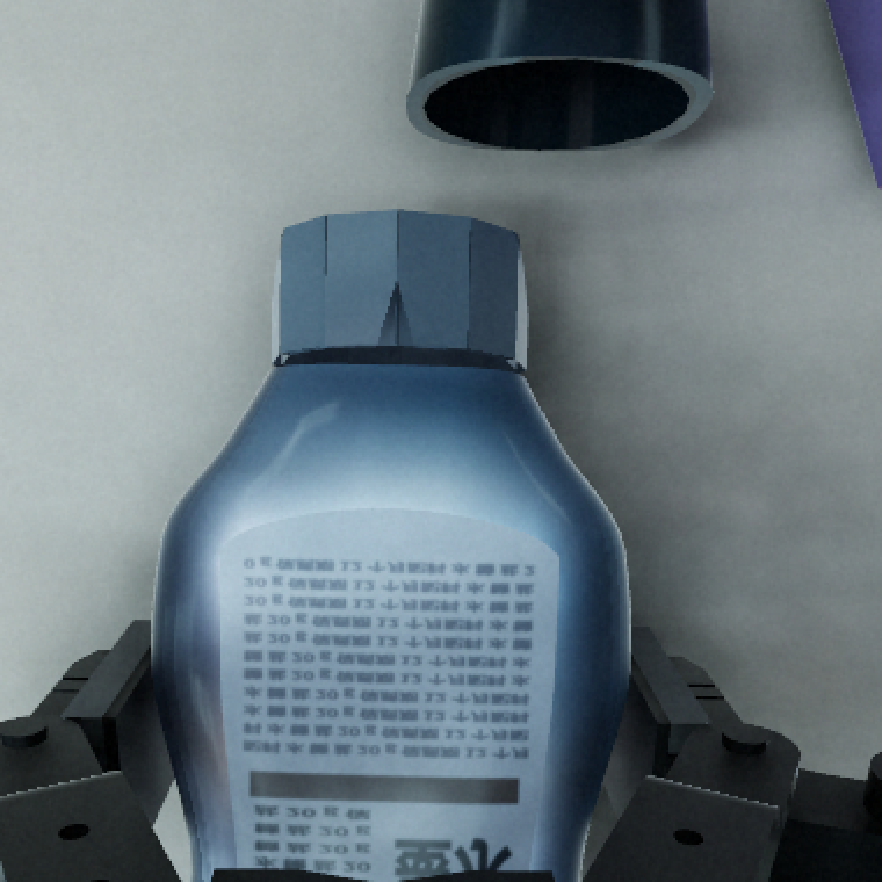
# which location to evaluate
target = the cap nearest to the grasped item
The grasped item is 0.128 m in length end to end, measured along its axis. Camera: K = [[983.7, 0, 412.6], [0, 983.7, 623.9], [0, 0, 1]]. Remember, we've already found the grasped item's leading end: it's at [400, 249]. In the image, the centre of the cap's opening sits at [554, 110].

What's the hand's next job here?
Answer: Tilt the grasped item's back end 5° to the far side, pivoting on its leading end. Shift the grasped item 20.2 mm right. Then guide it straight in.

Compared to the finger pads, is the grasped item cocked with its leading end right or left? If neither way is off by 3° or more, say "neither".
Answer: neither

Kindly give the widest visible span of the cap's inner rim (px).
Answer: 265

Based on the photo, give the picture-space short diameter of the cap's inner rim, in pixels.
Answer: 89

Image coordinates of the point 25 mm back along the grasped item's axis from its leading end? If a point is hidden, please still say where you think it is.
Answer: [396, 433]

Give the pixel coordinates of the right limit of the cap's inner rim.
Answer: [687, 110]

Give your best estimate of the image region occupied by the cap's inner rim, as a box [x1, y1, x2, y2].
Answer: [423, 60, 688, 148]

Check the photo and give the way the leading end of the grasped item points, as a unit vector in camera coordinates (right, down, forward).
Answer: [0.02, -1.00, -0.09]

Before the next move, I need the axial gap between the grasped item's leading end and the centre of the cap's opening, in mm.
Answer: 17.7

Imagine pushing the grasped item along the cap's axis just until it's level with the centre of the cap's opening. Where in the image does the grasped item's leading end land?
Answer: [403, 111]
